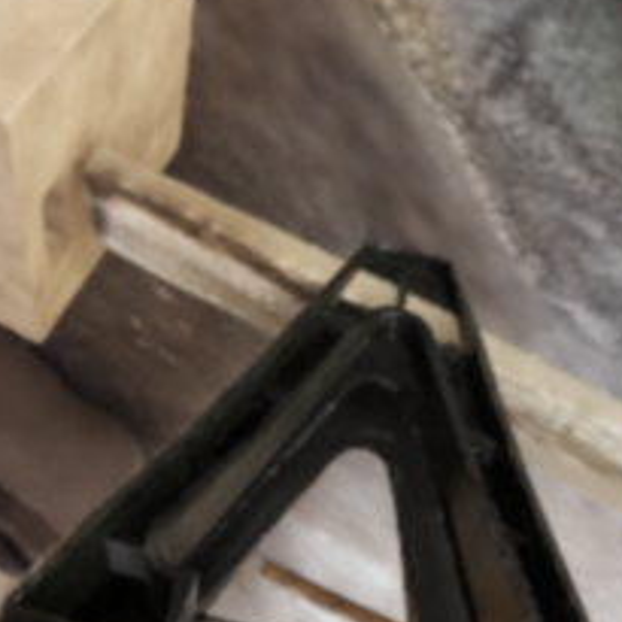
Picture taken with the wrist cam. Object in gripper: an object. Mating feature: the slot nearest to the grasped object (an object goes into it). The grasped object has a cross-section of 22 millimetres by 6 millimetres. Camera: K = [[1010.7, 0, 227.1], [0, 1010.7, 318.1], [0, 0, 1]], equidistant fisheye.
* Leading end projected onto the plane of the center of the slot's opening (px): (76, 186)
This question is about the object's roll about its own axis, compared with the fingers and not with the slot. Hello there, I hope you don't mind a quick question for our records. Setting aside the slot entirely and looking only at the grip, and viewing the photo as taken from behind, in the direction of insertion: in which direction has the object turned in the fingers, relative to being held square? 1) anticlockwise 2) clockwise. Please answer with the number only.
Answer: 1
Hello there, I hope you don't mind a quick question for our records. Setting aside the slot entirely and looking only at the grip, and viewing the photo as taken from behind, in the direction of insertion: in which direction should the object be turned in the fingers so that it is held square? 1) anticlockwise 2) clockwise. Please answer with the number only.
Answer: 2
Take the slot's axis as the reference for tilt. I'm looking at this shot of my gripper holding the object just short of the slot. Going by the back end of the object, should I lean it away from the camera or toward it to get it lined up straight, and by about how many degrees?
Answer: Away from the camera, 7°
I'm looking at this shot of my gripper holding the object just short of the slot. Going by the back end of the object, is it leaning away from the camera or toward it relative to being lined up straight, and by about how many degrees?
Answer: Toward the camera, 7°
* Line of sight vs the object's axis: 66 degrees
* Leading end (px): (99, 198)
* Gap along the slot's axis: 4.3 mm
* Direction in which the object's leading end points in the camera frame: [-0.86, -0.44, 0.25]
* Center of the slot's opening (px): (56, 224)
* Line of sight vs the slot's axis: 71 degrees
